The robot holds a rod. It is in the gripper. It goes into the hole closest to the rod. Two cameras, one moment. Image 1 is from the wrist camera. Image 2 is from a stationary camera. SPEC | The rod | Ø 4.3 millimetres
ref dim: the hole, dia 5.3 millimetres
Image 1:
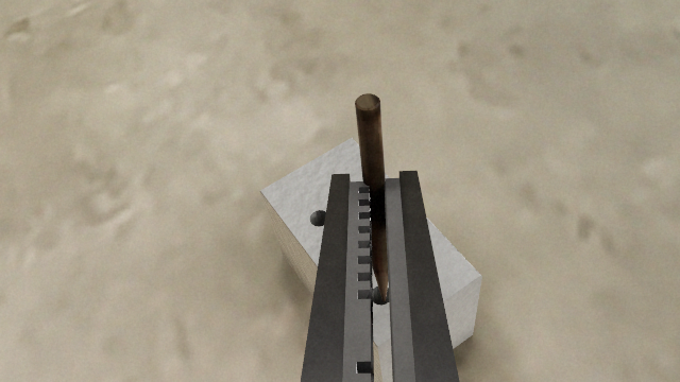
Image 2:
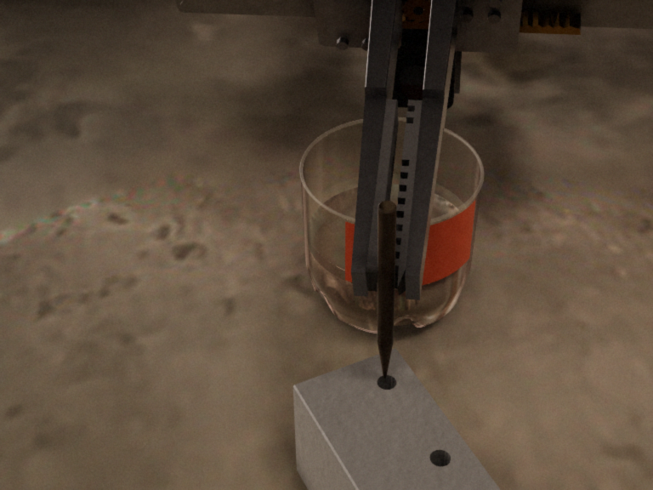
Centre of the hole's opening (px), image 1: (381, 295)
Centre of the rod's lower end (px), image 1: (384, 300)
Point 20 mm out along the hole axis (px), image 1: (376, 255)
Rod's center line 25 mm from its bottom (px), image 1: (379, 240)
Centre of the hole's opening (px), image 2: (386, 382)
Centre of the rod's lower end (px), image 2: (384, 377)
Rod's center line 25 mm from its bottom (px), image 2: (385, 318)
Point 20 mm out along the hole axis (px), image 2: (388, 330)
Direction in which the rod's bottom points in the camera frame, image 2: [0.03, 0.70, 0.71]
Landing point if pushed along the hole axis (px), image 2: (384, 377)
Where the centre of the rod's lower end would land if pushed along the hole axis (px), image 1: (384, 300)

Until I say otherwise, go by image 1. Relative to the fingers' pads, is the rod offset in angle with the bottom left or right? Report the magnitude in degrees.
1° right

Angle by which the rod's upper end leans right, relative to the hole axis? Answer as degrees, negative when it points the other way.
1

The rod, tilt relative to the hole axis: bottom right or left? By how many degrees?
1° left

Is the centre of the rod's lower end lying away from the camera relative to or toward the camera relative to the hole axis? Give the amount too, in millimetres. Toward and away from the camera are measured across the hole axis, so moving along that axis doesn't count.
2 mm toward

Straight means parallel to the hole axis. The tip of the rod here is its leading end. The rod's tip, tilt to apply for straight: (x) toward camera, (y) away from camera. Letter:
y

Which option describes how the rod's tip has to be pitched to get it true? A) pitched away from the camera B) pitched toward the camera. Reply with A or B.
A
